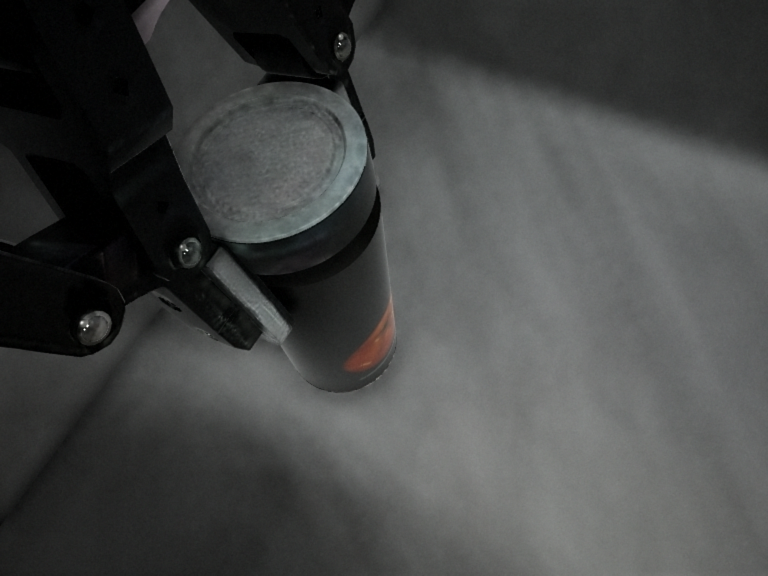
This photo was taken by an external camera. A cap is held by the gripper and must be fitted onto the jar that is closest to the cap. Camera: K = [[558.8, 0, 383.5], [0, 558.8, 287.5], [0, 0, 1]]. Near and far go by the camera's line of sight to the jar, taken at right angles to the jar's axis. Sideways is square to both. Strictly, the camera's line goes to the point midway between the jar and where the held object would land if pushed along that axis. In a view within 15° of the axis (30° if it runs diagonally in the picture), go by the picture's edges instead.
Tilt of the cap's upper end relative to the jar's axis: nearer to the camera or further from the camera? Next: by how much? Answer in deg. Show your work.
Bottom at (284, 193)
10 mm back along its center line: (270, 163)
If it were straight, that would be at (273, 164)
The difference has a component of 2.3 px further from the camera
At about 3.9 px/mm, that's 2.3 / 3.9 = 0.6 mm
Its upper end leans asin(0.6 / 10) = 3° that way, so its bottom points nearer to the camera
Answer: further, 3 degrees

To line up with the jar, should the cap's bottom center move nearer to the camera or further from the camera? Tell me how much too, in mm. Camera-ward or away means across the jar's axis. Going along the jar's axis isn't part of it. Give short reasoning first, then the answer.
Bottom at (284, 193), jar at (294, 209)
Gap along the axis ≈ 8.7 mm
Pushed straight on, it lands at (292, 215)
Its miss has a component of 5.2 px nearer to the camera
Scale that way ≈ 3.56 px/mm
Offset = 5.2 / 3.56 = 1.5 mm
Answer: further, 1.5 mm

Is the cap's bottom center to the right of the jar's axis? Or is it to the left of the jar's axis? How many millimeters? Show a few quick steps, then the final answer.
Bottom at (284, 193), jar at (294, 209)
Gap along the axis ≈ 8.7 mm
Pushed straight on, it lands at (292, 215)
Its miss has a component of 3.9 px to the left
Scale that way ≈ 4.33 px/mm
Offset = 3.9 / 4.33 = 0.9 mm
Answer: left, 0.9 mm

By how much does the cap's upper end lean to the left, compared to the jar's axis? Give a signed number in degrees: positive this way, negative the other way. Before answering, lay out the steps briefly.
Bottom at (284, 193)
10 mm back along its center line: (270, 163)
If it were straight, that would be at (273, 164)
The difference has a component of 2.7 px to the left
At about 4.99 px/mm, that's 2.7 / 4.99 = 0.5 mm
Its upper end leans asin(0.5 / 10) = 3° that way, so its bottom points to the right
Answer: +3

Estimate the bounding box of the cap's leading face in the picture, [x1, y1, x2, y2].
[195, 124, 376, 274]

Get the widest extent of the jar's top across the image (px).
172 px

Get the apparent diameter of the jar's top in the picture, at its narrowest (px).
141 px

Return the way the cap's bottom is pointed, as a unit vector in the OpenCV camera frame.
[0.13, 0.46, 0.88]

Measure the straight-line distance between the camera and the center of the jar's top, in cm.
13.3 cm

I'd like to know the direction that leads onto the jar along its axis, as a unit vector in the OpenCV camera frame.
[0.06, 0.43, 0.90]

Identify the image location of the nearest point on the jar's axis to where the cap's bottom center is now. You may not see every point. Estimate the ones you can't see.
(286, 187)

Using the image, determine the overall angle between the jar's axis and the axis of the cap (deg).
5 degrees

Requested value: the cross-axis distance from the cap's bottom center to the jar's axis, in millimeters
1.7 mm
